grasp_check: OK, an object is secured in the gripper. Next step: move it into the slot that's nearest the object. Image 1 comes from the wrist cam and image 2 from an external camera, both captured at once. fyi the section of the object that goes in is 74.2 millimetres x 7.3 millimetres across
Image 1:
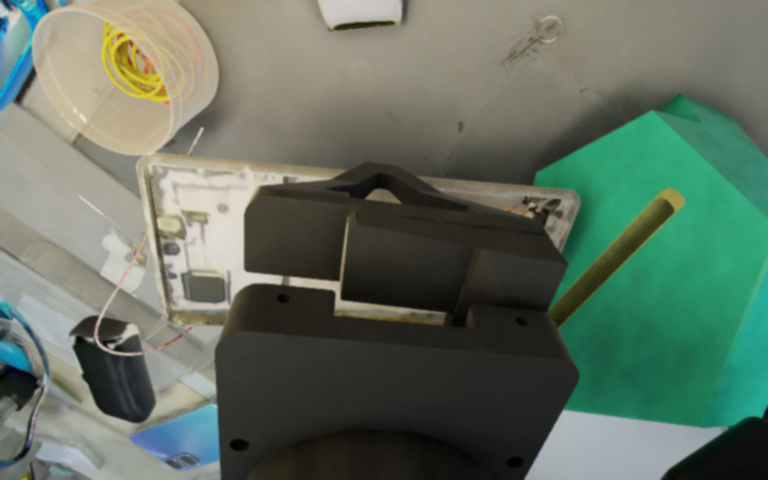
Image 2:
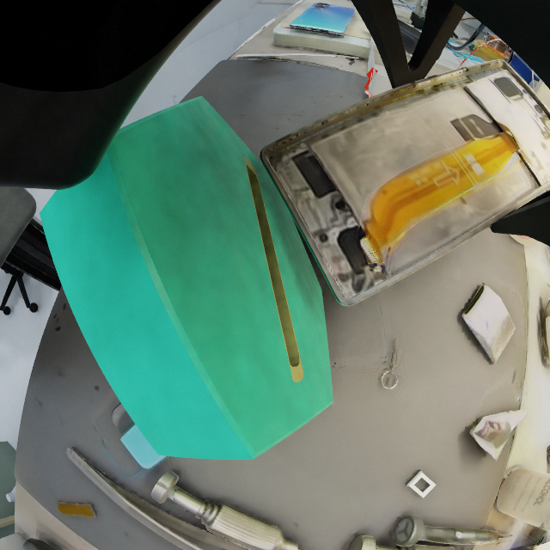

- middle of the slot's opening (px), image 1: [600, 271]
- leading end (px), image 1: [552, 268]
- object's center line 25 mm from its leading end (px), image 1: [497, 265]
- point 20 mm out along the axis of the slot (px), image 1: [561, 267]
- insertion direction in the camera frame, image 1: [0.92, 0.09, 0.37]
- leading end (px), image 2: [295, 224]
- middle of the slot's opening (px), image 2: [270, 252]
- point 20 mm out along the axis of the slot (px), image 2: [326, 229]
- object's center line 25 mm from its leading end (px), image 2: [352, 194]
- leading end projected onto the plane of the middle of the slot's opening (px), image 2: [277, 231]
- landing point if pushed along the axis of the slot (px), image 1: [566, 269]
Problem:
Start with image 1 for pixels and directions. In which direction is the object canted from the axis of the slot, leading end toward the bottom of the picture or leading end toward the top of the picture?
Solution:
up
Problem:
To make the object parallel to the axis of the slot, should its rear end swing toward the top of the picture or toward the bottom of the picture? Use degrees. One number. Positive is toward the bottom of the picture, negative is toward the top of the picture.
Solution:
-2
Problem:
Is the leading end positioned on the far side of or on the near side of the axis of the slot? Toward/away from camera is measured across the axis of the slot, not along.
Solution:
far side
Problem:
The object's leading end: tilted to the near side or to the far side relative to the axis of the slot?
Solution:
near side
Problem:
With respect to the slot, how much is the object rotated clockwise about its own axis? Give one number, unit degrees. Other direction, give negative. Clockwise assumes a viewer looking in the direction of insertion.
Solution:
-13
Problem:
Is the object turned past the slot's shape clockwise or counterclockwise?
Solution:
counterclockwise
